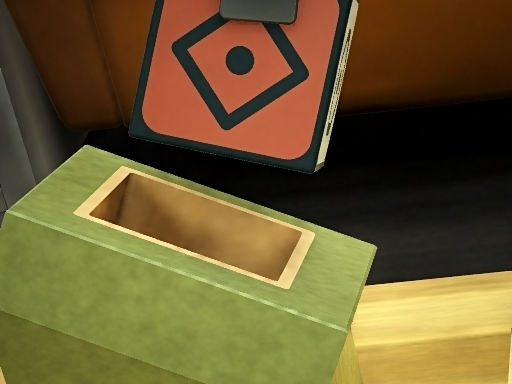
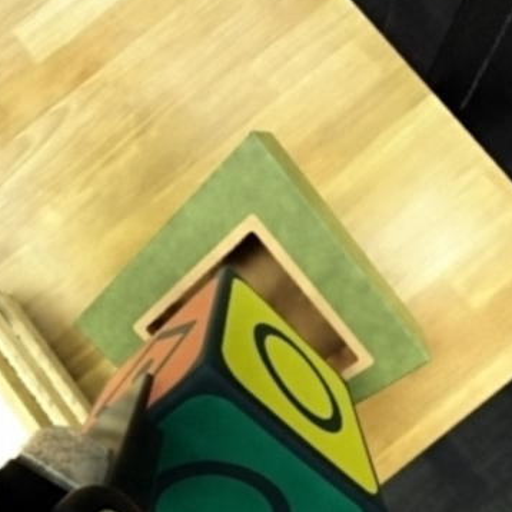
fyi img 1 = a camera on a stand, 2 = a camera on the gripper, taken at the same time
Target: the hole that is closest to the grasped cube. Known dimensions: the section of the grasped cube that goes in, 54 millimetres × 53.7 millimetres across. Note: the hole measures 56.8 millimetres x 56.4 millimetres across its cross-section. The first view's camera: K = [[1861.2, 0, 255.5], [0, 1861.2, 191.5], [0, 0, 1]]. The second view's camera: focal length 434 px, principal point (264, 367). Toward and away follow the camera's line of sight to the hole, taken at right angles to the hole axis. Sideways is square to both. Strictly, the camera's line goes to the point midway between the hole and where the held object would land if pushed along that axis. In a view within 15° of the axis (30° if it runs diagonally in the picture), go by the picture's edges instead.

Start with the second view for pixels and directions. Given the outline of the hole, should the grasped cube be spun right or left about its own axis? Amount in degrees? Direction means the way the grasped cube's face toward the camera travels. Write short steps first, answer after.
Across its leading end, its midline runs from (164, 323) to (286, 428)
Matched to the hole, that would run from (165, 322) to (285, 428)
So it's rolled about 1° left
Answer: Right, 1°

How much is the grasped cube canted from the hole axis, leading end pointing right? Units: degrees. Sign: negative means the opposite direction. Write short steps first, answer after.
Leading end at (230, 379)
50 mm back along its center line: (216, 501)
If it were straight, that would be at (164, 489)
The difference has a component of 51.1 px right
At about 4.59 px/mm, that's 51.1 / 4.59 = 11.1 mm
Its rear end leans asin(11.1 / 50) = 13° that way, so its leading end points left
Answer: -13

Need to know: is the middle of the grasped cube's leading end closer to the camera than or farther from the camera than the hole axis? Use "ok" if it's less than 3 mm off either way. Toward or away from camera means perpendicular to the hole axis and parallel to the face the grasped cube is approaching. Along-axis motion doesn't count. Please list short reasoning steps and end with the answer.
The second view: leading end at (230, 379), hole at (247, 344)
The first view: leading end at (229, 153), hole at (200, 223)
Let g be the gap along the axis, d the offset away from the second view's camera, and s the offset to the right in the second view
s ≈ 1.0 mm
In the second view it looks 12.6 mm out along the axis: 0.47 g + 0.88 d - 0.01 s = 12.6
In the first view it looks 22.2 mm out along the axis: 0.96 g + 0.07 d + 0.28 s = 22.2
Solving: g = 22.7 mm, d = 2.2 mm
Answer: ok
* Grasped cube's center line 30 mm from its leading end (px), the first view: (249, 52)
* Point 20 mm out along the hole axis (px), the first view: (220, 161)
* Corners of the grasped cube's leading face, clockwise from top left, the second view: (109, 376), (227, 261), (348, 382), (231, 468)
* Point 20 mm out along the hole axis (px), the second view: (232, 369)
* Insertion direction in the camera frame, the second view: [0.21, -0.45, 0.87]
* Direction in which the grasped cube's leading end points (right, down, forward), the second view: [-0.01, -0.51, 0.86]
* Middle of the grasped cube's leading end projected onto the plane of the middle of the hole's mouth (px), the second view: (247, 349)
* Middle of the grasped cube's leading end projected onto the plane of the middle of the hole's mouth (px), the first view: (206, 224)
